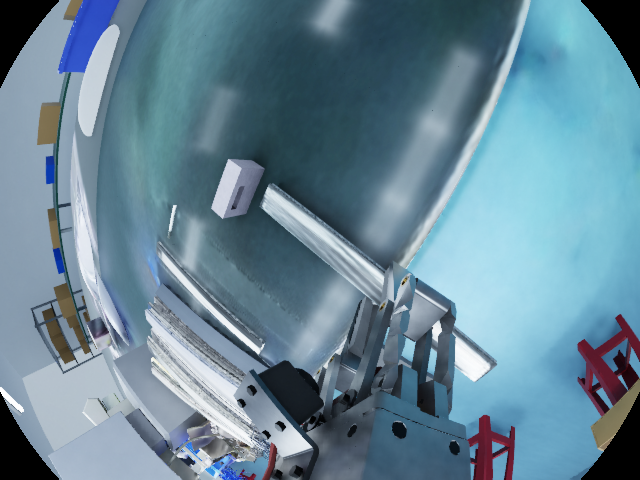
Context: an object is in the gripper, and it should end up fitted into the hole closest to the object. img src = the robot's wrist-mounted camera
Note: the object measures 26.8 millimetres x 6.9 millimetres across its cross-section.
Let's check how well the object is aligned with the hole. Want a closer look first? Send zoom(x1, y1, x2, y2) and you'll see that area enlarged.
zoom(230, 110, 370, 250)
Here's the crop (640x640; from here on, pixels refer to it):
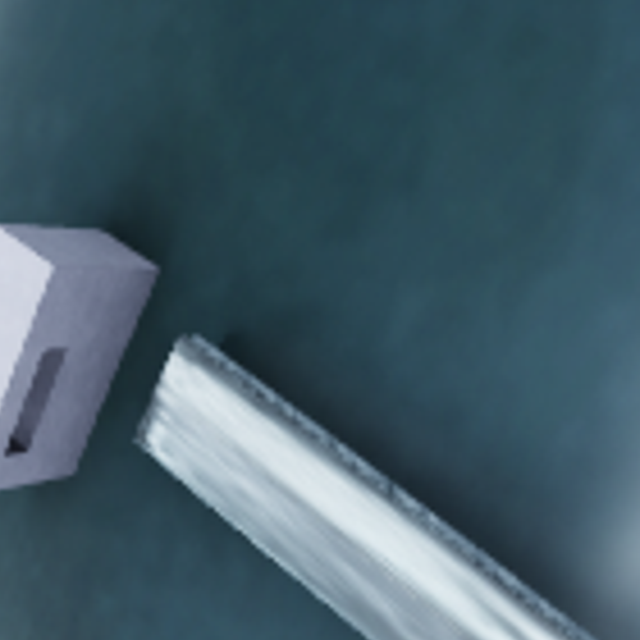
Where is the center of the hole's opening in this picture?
(35, 402)
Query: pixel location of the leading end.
(166, 388)
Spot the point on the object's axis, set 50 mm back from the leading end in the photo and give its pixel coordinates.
(331, 520)
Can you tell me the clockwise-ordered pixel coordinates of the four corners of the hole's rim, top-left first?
(44, 349), (68, 347), (27, 452), (3, 456)
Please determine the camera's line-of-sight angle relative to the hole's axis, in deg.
55°
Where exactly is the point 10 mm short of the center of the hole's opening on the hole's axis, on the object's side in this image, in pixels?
(63, 425)
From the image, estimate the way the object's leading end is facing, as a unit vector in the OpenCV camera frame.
[-0.74, -0.60, 0.30]
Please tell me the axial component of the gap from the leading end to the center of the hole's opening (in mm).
24 mm
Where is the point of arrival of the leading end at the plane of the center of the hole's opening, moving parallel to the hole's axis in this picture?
(92, 333)
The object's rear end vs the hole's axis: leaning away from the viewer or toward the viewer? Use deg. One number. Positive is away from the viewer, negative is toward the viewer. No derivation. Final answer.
-4
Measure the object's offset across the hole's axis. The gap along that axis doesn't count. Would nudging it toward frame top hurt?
Yes
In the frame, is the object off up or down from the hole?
up
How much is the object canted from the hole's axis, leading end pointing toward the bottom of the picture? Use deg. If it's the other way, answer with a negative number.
-2
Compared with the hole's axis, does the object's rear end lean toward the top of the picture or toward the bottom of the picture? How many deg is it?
down, 2°
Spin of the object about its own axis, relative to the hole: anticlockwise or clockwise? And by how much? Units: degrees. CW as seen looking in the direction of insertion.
0°
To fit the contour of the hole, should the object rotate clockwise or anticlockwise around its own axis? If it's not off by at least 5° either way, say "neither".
neither
